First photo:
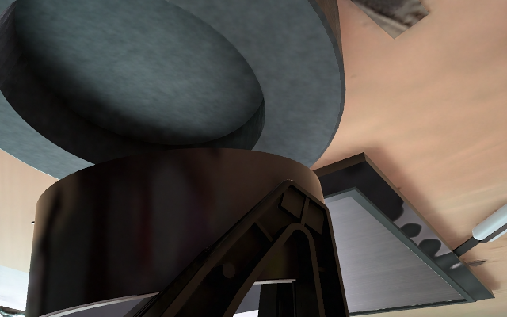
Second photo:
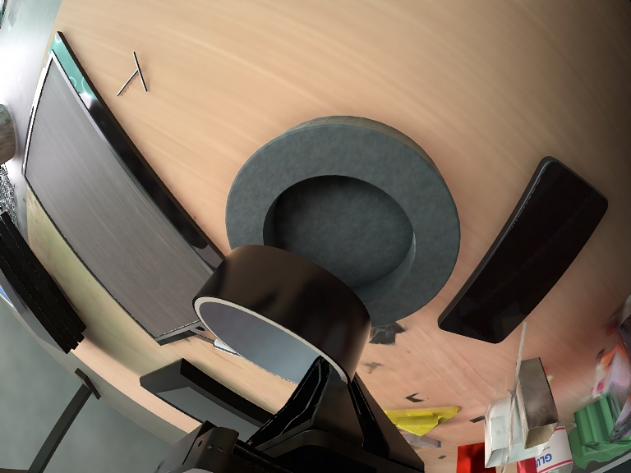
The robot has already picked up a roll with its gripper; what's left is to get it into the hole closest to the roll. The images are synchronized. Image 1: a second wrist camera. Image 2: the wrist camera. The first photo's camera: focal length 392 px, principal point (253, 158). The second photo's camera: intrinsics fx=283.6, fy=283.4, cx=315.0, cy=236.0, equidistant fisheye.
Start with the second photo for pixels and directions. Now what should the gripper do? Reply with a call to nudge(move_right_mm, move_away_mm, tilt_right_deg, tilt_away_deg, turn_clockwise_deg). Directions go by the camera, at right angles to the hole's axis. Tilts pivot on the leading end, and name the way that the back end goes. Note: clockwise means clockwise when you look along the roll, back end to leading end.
nudge(12.6, -22.9, 8, -14, 0)
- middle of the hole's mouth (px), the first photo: (134, 107)
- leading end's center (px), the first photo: (187, 210)
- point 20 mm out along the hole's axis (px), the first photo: (117, 157)
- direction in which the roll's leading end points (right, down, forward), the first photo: [-0.14, -0.89, 0.43]
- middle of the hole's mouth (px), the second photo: (336, 249)
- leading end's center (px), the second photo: (293, 304)
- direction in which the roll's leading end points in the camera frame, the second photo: [0.39, -0.66, 0.65]
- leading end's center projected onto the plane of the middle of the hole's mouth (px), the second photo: (305, 271)
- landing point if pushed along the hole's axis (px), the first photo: (200, 143)
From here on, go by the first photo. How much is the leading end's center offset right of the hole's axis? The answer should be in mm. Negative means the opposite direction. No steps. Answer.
24.4
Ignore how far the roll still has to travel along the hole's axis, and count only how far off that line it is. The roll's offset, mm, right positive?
24.4 mm
